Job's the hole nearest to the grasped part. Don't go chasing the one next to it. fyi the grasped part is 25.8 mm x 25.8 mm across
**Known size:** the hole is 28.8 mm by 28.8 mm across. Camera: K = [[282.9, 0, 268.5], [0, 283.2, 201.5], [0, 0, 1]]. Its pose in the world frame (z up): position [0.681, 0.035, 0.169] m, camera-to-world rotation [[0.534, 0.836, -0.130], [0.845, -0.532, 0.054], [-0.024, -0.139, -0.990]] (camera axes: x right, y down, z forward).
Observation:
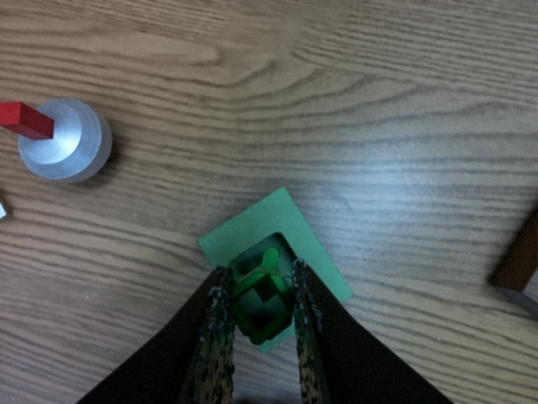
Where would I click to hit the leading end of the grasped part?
(266, 286)

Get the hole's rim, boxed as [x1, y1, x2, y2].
[225, 228, 314, 320]

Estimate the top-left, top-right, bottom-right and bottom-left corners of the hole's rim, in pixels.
(225, 263), (279, 228), (314, 284), (259, 320)

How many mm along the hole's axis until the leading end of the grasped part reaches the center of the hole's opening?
Can't tell exactly from nearly end-on: probably 0 to 4 mm. A look from the side would settle it.

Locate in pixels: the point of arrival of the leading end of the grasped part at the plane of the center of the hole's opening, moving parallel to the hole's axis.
(266, 285)

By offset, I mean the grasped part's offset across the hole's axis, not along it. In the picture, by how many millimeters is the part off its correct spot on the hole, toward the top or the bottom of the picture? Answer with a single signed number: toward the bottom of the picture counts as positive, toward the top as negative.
+5.3 mm

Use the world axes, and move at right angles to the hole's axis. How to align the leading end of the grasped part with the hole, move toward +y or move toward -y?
+y

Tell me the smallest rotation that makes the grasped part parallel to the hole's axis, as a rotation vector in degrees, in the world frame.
[1, 2, 0]

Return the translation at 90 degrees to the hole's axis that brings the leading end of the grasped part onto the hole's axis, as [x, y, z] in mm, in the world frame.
[-3.8, 4.0, 0.0]

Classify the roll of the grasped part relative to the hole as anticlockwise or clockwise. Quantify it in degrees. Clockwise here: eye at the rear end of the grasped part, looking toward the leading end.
3° anticlockwise

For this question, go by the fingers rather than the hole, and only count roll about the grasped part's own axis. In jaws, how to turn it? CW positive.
+32°

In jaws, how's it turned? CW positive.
-32°

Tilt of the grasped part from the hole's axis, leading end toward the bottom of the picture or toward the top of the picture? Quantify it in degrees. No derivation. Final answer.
2° down

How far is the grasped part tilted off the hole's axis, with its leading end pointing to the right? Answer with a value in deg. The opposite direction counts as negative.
0

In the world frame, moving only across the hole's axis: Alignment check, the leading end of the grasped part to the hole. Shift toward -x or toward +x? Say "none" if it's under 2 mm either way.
-x
